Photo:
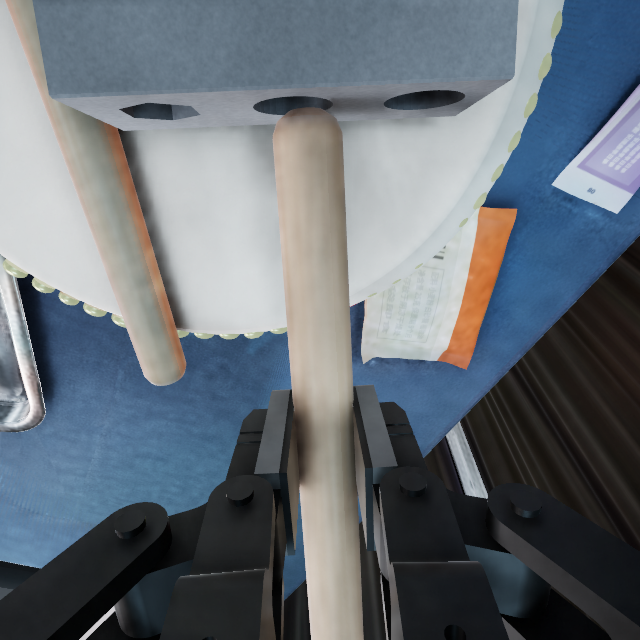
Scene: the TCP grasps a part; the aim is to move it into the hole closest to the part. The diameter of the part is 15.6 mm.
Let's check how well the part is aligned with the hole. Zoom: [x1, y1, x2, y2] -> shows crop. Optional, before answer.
[190, 20, 520, 350]
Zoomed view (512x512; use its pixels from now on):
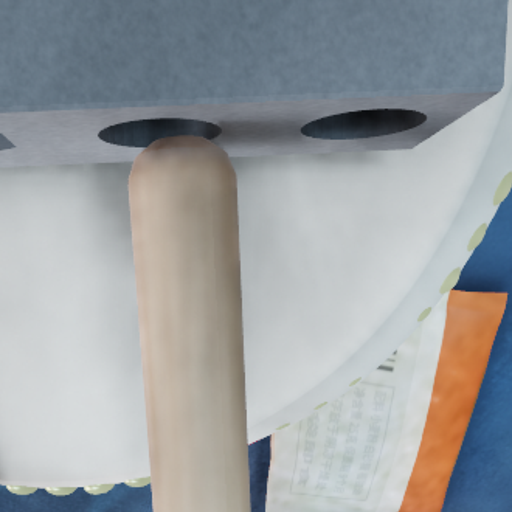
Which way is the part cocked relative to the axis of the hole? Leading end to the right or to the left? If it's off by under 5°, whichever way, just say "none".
none
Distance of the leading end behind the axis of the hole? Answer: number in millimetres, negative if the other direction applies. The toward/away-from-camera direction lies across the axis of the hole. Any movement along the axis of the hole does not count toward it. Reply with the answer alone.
0
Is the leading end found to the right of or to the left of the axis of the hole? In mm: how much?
3 mm right
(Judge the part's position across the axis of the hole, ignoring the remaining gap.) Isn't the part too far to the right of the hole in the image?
Yes
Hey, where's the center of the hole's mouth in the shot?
(160, 134)
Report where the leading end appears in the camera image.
(180, 142)
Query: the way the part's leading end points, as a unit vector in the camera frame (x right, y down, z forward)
[-0.06, -0.97, -0.24]
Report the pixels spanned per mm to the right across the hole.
7.0
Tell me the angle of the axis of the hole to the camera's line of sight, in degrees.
78
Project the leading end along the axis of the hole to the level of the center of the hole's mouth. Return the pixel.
(179, 133)
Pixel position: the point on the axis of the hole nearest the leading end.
(160, 143)
